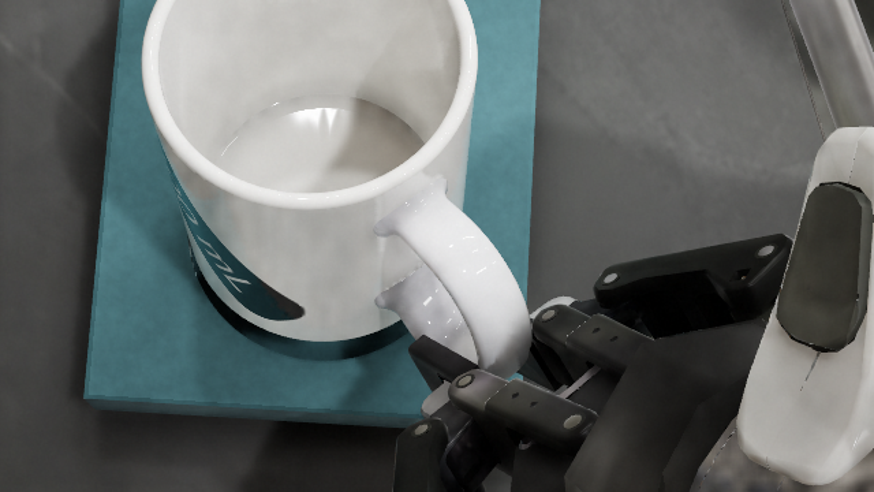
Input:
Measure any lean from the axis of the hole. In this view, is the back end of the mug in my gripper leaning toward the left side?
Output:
Yes
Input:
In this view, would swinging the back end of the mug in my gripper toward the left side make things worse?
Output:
Yes
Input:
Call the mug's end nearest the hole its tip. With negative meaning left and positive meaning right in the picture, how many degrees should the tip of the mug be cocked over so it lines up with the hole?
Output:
-2°
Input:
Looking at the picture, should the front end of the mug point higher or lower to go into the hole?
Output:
higher
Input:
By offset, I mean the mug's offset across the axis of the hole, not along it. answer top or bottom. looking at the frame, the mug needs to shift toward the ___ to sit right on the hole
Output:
bottom
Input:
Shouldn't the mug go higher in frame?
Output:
No
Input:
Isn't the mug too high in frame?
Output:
Yes
